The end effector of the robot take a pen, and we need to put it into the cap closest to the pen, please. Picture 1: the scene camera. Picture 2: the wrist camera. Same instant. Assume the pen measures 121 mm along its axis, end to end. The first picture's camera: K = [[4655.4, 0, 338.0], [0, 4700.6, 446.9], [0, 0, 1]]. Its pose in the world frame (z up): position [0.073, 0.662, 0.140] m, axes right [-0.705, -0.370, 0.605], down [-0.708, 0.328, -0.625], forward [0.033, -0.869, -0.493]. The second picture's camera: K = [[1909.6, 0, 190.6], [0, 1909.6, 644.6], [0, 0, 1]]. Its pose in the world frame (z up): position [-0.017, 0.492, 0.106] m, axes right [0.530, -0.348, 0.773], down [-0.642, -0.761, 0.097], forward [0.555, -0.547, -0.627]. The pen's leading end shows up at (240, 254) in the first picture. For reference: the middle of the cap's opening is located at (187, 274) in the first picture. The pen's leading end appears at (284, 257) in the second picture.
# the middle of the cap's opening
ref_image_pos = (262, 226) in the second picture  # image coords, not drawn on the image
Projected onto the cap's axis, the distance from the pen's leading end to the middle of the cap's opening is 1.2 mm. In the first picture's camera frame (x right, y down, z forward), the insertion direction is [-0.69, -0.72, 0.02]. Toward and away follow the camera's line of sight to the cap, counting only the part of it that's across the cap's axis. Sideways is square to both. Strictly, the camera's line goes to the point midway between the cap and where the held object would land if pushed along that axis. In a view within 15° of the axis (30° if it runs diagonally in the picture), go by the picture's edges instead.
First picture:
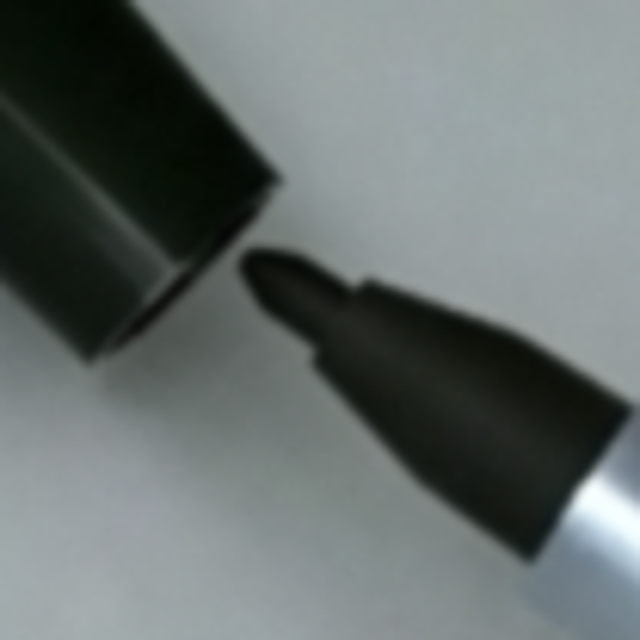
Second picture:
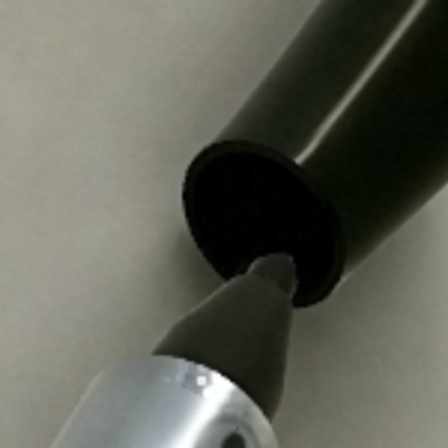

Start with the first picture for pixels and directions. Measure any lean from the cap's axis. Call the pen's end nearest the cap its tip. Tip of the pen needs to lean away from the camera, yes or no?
No

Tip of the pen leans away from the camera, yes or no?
Yes

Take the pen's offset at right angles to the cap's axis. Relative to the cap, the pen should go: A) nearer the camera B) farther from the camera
A

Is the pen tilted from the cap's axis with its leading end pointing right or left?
Left

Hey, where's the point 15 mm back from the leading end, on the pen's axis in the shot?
(457, 401)

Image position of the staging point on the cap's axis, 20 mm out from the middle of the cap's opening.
(430, 529)

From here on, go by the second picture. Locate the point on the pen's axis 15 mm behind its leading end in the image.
(221, 369)

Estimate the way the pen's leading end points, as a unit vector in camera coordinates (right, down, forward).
[0.35, -0.69, 0.63]

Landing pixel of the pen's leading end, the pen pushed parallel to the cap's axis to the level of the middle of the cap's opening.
(292, 249)

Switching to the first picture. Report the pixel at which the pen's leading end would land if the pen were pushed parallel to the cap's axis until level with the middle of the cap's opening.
(225, 239)
